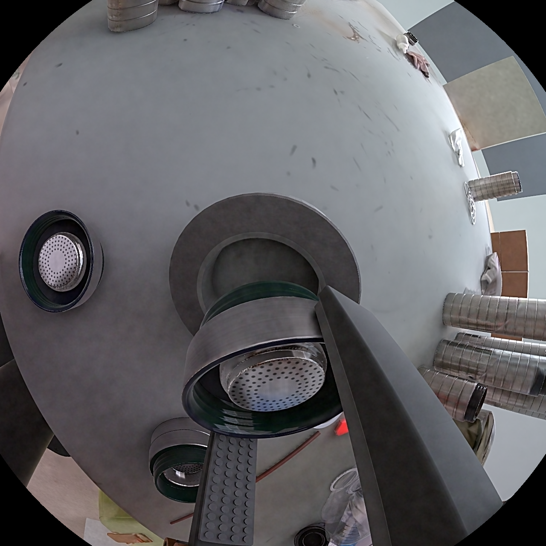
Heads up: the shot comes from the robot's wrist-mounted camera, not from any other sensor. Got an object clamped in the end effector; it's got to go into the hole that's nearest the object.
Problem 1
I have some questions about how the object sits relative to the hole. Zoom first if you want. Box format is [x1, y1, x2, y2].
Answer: [100, 140, 360, 400]
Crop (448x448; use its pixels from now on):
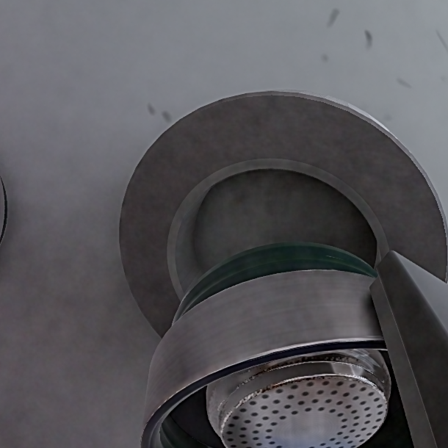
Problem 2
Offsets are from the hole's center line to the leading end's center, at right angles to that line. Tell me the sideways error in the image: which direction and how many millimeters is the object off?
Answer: Right, 8 mm
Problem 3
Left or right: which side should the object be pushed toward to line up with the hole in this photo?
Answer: left
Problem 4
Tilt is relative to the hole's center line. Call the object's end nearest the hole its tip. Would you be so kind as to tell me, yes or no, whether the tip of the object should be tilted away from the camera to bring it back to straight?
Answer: Yes
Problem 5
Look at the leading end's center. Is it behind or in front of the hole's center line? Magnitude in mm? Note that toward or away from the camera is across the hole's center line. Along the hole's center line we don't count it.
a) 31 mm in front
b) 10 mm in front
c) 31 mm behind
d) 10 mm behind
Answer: d
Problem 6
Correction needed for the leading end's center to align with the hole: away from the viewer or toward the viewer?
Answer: toward
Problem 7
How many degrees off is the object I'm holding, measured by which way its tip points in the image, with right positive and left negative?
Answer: -17°
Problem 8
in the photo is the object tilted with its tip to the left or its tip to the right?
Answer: left
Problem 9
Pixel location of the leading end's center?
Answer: (285,336)
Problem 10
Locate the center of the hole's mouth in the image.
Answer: (274,273)
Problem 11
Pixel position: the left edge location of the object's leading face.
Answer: (174,326)
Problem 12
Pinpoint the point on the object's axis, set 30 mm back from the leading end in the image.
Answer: (306,430)
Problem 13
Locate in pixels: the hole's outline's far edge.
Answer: (254,351)
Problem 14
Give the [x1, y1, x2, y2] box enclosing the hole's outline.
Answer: [175, 168, 381, 355]
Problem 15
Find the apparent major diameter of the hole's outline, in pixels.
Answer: 209 px
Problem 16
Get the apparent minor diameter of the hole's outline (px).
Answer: 183 px
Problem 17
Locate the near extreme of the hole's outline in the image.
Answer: (300,172)
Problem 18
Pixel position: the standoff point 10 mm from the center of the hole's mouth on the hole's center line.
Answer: (268,290)
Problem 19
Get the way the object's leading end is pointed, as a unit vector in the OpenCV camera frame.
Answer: [-0.17, -0.47, 0.87]
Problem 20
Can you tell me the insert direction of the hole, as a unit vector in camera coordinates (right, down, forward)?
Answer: [0.11, -0.36, 0.92]
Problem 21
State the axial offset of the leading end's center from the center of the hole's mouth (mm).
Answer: 15 mm
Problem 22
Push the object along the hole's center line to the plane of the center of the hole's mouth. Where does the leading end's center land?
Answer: (292,307)
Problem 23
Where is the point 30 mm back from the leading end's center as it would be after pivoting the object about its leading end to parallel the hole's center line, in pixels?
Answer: (266,420)
